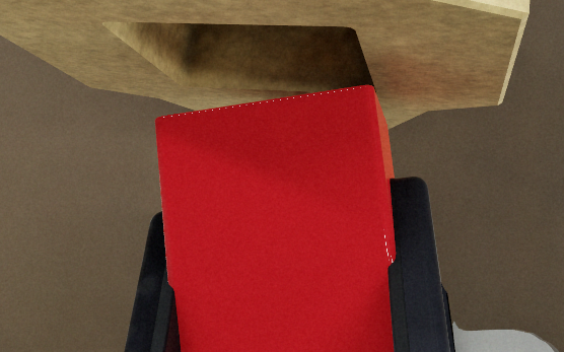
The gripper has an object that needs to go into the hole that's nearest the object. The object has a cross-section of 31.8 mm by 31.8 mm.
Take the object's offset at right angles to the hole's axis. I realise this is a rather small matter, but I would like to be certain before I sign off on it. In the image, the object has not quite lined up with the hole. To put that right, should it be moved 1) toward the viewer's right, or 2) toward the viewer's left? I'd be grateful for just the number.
2
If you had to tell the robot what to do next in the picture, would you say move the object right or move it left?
I'd say move it left.
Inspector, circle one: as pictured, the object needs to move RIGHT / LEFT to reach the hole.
Left
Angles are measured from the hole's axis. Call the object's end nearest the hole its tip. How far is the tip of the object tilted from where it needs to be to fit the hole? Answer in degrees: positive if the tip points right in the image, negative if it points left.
-12°
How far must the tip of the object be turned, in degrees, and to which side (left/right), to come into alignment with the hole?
12 degrees, right
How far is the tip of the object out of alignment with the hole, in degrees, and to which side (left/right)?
12 degrees, left
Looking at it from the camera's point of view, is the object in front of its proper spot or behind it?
behind
